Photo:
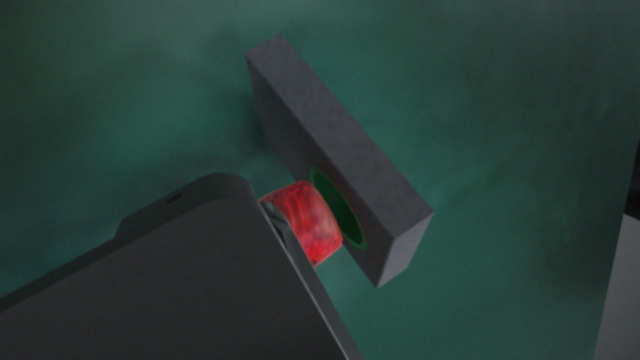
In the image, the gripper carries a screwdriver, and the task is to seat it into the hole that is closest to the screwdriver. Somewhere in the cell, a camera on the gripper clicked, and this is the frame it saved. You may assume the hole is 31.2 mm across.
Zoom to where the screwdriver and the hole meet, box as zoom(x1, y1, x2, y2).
zoom(270, 130, 430, 290)
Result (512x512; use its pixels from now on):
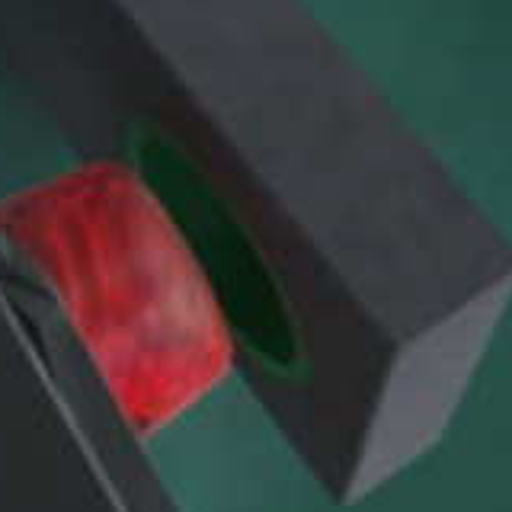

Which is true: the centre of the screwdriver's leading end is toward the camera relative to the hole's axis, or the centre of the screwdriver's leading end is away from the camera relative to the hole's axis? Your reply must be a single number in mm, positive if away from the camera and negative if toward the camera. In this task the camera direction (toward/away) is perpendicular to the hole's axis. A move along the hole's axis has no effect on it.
-14.7

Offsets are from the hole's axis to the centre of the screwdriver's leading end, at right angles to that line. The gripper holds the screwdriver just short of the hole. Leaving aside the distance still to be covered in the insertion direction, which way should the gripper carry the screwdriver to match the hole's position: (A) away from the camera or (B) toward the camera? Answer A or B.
A

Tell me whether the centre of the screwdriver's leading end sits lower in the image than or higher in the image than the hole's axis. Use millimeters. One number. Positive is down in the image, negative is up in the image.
-1.6

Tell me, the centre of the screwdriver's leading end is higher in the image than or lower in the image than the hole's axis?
Higher

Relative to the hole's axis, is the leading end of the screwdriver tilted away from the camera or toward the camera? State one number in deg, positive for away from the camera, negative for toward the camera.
-4

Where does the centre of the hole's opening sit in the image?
(214, 251)

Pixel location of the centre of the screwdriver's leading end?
(178, 258)

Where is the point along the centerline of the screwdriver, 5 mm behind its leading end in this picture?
(137, 282)

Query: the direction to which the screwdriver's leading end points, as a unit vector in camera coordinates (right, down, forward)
[0.86, -0.49, 0.17]

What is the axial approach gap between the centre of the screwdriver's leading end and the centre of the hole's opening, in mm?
7.4

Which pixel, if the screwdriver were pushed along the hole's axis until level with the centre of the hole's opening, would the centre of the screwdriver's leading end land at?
(234, 222)

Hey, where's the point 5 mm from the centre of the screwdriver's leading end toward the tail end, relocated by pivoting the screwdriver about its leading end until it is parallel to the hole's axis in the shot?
(139, 283)

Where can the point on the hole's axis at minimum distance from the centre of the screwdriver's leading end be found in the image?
(162, 285)

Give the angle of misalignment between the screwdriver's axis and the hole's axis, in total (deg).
5

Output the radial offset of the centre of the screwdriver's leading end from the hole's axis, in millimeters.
14.8
